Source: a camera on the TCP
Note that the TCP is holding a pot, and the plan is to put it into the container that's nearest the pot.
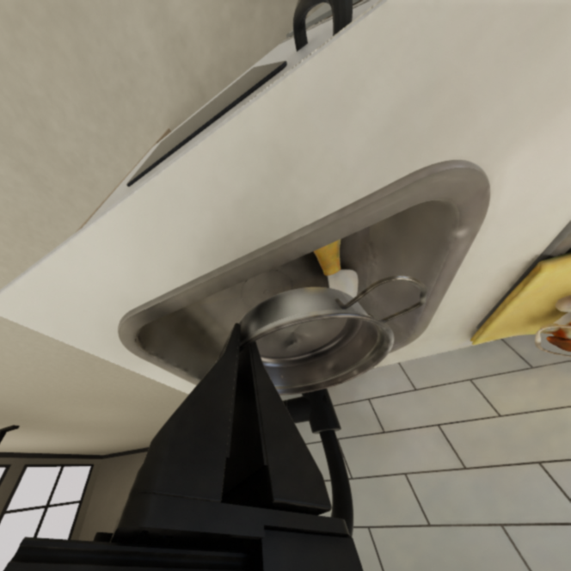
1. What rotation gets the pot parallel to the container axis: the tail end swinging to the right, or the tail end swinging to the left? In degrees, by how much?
0°
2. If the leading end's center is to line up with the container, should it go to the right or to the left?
left
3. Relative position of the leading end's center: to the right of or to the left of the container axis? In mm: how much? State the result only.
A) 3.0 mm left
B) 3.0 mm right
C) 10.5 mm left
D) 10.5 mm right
D
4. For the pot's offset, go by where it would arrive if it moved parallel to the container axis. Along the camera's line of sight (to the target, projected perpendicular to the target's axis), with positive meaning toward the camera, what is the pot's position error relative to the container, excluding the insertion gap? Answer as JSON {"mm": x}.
{"mm": 32.7}
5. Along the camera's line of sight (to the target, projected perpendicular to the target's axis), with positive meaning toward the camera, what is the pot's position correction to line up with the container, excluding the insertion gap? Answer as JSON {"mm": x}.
{"mm": -32.7}
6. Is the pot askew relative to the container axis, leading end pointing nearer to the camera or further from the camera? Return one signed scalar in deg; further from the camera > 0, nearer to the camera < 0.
1
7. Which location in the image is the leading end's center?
(293, 330)
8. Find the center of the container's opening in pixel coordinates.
(282, 343)
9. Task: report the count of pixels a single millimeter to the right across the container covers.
1.1
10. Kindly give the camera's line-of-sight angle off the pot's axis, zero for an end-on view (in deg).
56
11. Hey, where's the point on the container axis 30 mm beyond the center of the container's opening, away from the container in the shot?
(290, 375)
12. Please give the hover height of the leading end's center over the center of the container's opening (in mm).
10.5
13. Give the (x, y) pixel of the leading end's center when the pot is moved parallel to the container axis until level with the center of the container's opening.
(289, 319)
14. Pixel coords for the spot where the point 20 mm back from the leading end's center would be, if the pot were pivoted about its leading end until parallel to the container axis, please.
(300, 354)
